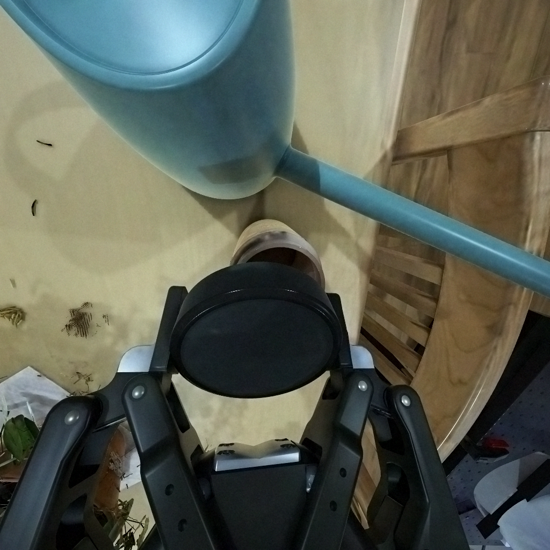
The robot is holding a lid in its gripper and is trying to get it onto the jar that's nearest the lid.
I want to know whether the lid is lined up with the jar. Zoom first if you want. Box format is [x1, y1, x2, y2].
[50, 160, 330, 440]
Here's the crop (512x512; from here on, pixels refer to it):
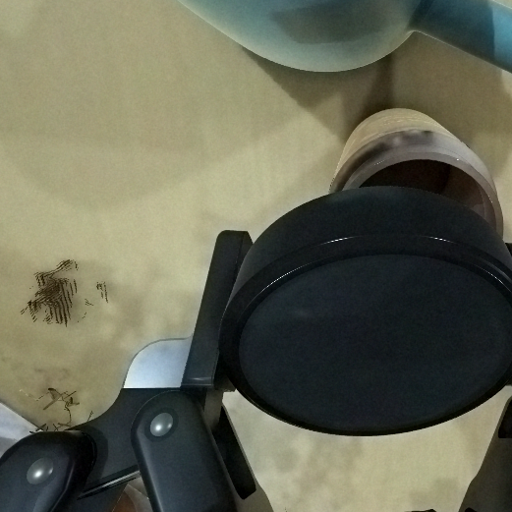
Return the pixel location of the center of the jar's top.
[419, 237]
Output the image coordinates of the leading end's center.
[381, 303]
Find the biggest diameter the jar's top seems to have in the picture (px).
174 px
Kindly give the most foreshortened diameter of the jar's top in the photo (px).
158 px
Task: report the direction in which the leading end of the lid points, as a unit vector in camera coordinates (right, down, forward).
[-0.10, -0.55, 0.83]
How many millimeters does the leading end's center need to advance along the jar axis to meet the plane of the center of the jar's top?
43 mm
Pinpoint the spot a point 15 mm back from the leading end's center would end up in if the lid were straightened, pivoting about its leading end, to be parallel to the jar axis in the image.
[382, 338]
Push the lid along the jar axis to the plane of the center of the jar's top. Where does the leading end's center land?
[378, 238]
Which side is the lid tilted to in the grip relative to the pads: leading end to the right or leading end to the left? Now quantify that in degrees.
0°
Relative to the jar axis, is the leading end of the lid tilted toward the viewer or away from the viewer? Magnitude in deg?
Toward, 14°
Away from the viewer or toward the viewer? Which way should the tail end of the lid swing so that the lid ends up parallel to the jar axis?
Toward
